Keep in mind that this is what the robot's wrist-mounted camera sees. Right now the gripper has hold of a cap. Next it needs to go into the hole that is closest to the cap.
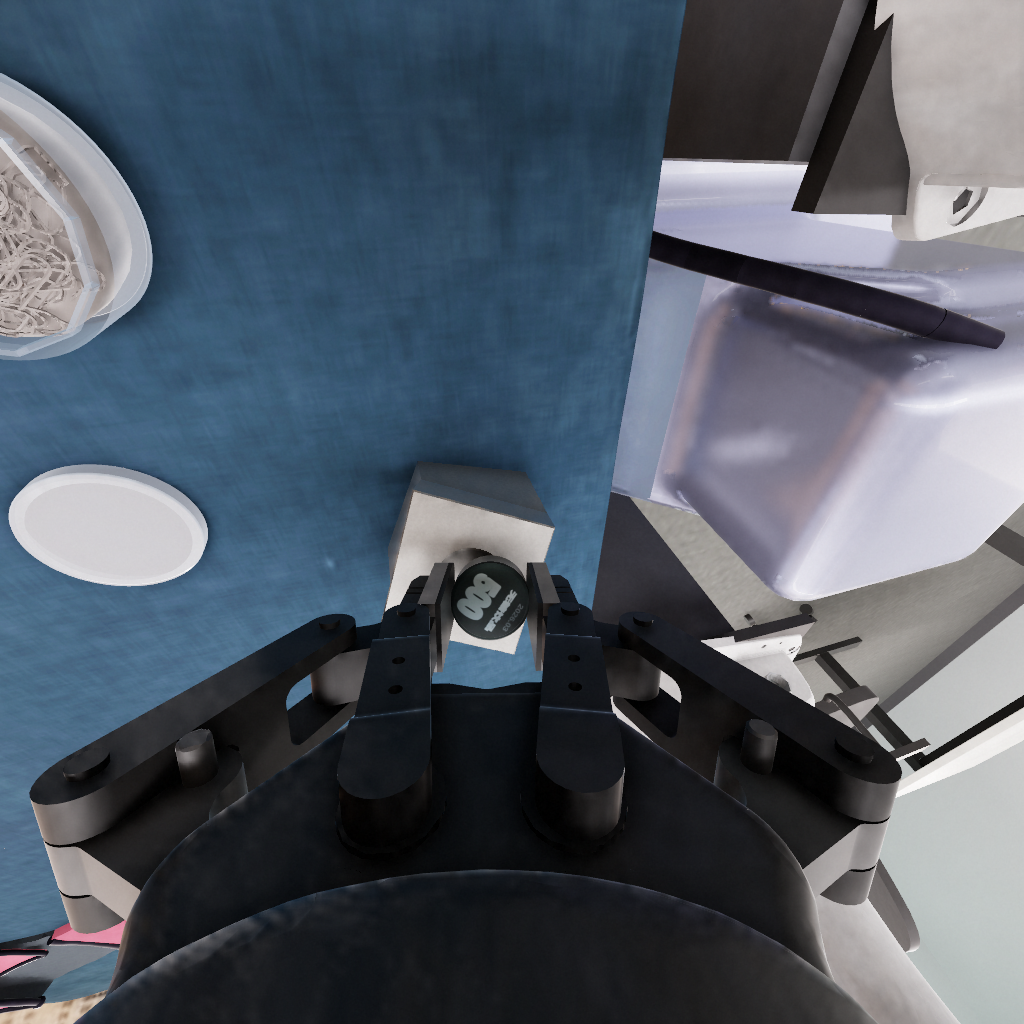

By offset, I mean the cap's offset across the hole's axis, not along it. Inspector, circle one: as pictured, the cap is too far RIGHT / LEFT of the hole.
Right

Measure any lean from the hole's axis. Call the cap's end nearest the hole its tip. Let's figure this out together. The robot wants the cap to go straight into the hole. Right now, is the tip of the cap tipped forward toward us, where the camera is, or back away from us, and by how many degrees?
Back away from us, 11 degrees.

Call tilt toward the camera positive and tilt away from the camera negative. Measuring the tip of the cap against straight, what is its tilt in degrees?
-11°
